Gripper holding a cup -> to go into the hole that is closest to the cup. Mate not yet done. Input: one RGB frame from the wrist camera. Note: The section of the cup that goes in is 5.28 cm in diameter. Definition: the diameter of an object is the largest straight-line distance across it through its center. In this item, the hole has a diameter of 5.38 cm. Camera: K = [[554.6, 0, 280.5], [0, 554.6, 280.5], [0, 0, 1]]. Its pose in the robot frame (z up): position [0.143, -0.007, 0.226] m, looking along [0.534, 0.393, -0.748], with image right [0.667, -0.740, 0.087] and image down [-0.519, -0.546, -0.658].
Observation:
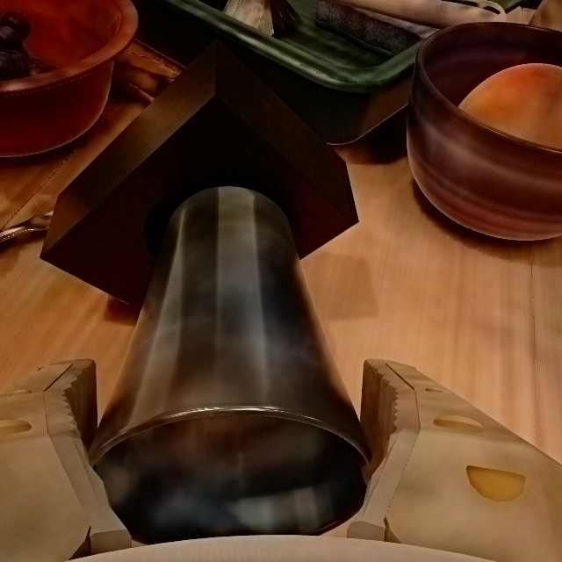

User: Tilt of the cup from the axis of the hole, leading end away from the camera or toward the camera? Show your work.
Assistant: Leading end at (229, 234)
50 mm back along its center line: (228, 329)
If it were straight, that would be at (229, 339)
The difference has a component of 9.4 px toward the camera
At about 1.77 px/mm, that's 9.4 / 1.77 = 5.3 mm
Its rear end leans asin(5.3 / 50) = 6° that way, so its leading end points away from the camera
Answer: away
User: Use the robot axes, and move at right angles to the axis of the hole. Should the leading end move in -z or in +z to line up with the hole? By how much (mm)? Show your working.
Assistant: Move right ≈ -7.0 mm, along [0.72, -0.70, 0.00]
Move away from the camera ≈ 5.5 mm, along [0.00, 0.00, -1.00]
z: -7.0 × 0.0 + 5.5 × -1.0 = -5.5 mm
Answer: -z, 5.5 mm
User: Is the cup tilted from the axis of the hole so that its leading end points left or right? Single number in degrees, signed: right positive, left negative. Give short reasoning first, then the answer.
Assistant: Leading end at (229, 234)
50 mm back along its center line: (228, 329)
If it were straight, that would be at (229, 339)
The difference has a component of 1.2 px left
At about 3.04 px/mm, that's 1.2 / 3.04 = 0.4 mm
Its rear end leans asin(0.4 / 50) = 0° that way
Answer: 0
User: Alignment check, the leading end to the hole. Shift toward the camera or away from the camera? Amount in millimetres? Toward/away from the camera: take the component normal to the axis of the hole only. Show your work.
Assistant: Leading end at (229, 234), hole at (211, 236)
Gap along the axis ≈ 4.3 mm
Pushed straight in, it lands at (229, 227)
Its miss has a component of 9.9 px toward the camera
Scale that way ≈ 1.8 px/mm
Offset = 9.9 / 1.8 = 5.5 mm
Answer: away, 5.5 mm
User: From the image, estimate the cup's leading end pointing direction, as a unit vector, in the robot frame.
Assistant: [0.70, 0.71, -0.11]
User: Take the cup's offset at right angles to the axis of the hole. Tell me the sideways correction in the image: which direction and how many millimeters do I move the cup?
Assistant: Left, 7.0 mm
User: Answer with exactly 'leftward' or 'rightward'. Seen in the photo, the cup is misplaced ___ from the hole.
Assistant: rightward
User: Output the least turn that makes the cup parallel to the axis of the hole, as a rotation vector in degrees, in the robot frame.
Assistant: [4, -4, 0]
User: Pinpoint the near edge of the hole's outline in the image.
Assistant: (211, 184)
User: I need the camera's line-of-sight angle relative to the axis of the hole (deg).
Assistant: 44°
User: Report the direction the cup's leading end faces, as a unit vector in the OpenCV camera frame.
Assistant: [-0.06, -0.68, 0.73]
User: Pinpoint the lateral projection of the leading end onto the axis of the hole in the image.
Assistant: (211, 244)
